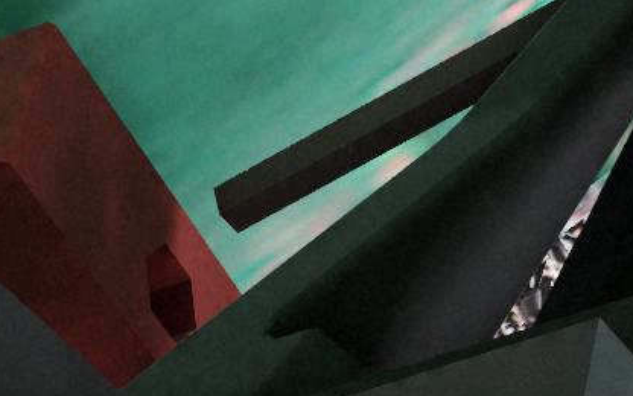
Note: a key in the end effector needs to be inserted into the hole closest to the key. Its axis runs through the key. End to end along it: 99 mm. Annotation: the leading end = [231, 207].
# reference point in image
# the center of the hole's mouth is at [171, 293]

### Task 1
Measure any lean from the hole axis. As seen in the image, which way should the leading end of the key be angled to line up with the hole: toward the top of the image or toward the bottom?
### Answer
top
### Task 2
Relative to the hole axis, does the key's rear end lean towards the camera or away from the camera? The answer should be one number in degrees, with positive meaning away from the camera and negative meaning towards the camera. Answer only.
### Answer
-5.6
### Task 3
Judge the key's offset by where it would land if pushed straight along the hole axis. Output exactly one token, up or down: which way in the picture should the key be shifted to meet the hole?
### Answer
down
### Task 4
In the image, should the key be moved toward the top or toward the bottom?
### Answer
Bottom
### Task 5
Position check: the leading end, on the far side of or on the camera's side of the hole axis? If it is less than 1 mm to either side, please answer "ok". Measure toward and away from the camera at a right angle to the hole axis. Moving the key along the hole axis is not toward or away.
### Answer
far side
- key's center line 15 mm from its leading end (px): [366, 132]
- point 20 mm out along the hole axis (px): [373, 223]
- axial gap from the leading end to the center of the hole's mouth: 7.0 mm
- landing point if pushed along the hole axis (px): [162, 231]
